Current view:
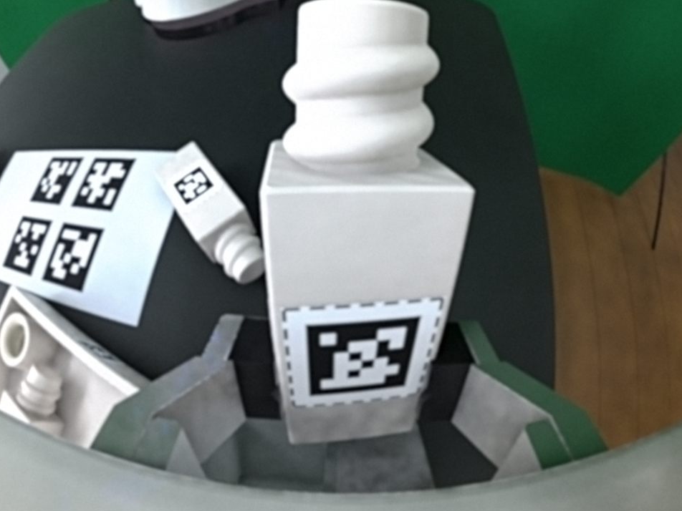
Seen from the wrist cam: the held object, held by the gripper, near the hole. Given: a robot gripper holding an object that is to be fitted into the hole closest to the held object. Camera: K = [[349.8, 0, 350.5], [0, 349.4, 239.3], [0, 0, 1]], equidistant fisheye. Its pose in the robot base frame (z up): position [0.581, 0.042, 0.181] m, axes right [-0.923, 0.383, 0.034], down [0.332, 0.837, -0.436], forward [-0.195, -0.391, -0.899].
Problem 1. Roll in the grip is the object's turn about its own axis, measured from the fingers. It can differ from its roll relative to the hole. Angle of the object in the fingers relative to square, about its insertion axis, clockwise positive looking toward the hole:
-8°

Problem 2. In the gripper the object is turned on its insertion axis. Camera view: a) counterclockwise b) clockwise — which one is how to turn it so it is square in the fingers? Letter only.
b

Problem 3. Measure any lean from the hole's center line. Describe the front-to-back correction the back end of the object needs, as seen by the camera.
Leaning away from the camera

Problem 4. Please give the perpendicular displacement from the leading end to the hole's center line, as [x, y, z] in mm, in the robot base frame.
[19.2, -7.5, 2.0]

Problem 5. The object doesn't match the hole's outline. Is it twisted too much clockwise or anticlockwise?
anticlockwise

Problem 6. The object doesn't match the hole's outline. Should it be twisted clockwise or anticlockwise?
clockwise

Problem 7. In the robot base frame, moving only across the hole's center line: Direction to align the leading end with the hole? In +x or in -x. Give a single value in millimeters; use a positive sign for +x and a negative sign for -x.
19

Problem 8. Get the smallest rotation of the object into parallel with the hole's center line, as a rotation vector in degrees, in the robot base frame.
[18, -9, 0]

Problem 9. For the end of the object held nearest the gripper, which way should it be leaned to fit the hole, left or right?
right

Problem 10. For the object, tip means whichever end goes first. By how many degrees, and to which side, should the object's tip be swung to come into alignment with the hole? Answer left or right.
3 degrees, left
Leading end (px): (343, 393)
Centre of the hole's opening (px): (269, 448)
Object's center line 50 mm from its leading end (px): (352, 223)
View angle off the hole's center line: 48°
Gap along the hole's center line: 21 mm
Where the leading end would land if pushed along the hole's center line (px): (340, 449)
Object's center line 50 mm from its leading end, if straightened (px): (354, 203)
